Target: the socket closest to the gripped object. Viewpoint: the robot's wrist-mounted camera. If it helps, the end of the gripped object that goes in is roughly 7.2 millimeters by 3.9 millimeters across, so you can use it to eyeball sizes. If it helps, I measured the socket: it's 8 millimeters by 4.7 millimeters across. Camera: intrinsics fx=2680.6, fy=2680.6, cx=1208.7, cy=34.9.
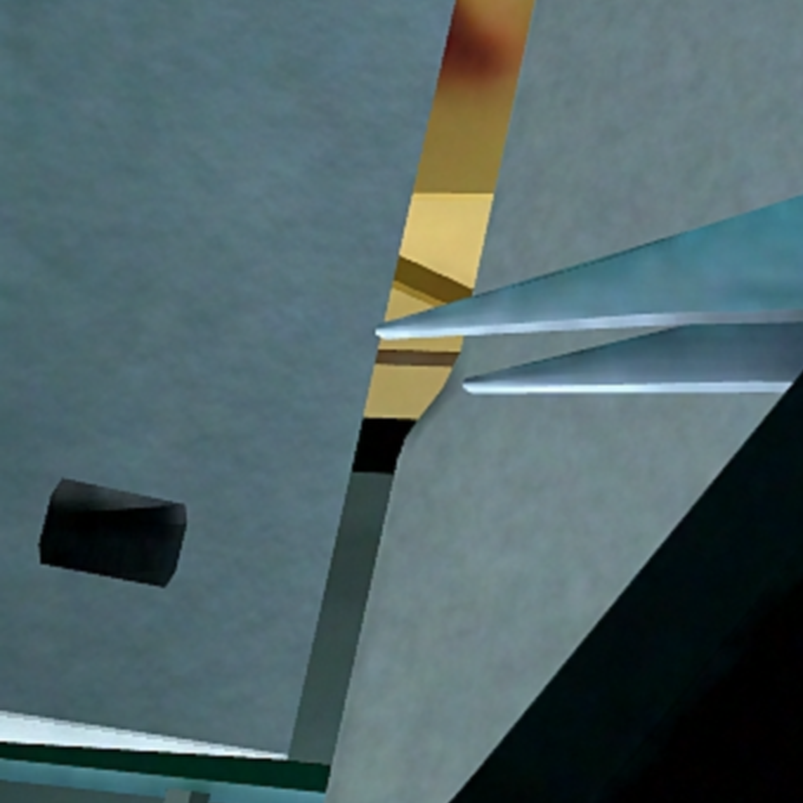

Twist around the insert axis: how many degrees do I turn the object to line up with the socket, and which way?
16°, counterclockwise

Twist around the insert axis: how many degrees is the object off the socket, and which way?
16°, clockwise

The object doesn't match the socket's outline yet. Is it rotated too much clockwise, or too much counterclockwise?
It's rotated too much clockwise.

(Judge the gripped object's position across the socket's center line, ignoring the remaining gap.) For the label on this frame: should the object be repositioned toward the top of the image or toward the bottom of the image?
Bottom

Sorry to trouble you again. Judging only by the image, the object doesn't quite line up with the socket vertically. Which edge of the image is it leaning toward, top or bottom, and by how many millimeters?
Top, 7.4 mm

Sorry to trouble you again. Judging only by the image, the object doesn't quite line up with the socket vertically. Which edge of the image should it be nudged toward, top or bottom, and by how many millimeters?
Bottom, 7.4 mm
